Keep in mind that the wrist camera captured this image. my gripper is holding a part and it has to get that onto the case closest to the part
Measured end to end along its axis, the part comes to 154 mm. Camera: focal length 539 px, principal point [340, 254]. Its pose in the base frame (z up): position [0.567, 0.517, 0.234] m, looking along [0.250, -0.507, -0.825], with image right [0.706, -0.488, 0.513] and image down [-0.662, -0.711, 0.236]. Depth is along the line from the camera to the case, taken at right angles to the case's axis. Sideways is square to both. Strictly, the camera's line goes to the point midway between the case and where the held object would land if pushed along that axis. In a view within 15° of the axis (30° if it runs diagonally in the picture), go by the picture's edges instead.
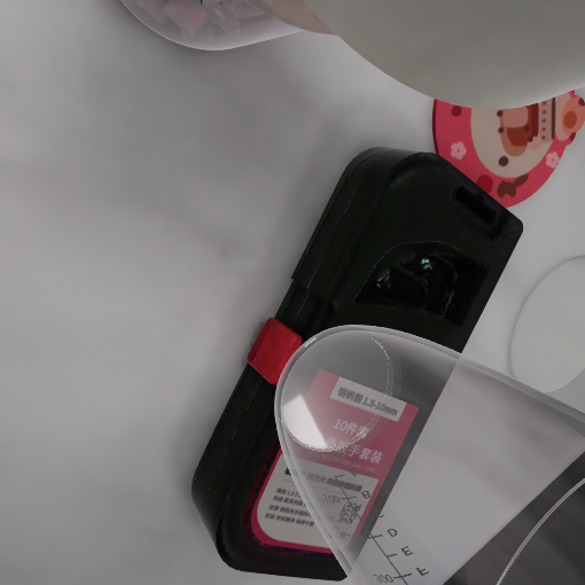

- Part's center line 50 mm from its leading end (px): [397, 442]
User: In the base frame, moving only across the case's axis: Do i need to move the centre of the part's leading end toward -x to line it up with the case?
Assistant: No
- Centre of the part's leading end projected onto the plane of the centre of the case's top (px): [330, 383]
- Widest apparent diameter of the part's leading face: 136 px
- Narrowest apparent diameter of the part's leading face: 106 px
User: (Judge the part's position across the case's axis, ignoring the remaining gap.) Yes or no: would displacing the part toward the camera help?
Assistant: No
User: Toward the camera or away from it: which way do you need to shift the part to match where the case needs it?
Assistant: Away
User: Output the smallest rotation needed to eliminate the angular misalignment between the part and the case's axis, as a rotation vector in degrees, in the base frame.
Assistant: [4, 1, 0]
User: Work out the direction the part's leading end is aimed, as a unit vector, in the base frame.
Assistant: [0.01, -0.06, -1.00]
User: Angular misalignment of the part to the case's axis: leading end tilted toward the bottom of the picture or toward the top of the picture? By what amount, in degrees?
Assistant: 0°
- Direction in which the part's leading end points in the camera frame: [-0.47, -0.20, 0.86]
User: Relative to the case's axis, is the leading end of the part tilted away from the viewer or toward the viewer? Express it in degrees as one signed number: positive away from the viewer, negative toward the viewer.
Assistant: +4
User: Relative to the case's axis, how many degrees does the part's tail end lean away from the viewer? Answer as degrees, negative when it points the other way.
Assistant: -4
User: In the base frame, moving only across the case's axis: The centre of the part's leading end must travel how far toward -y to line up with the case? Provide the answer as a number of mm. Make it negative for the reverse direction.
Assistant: +18
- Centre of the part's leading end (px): [336, 388]
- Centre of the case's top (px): [376, 377]
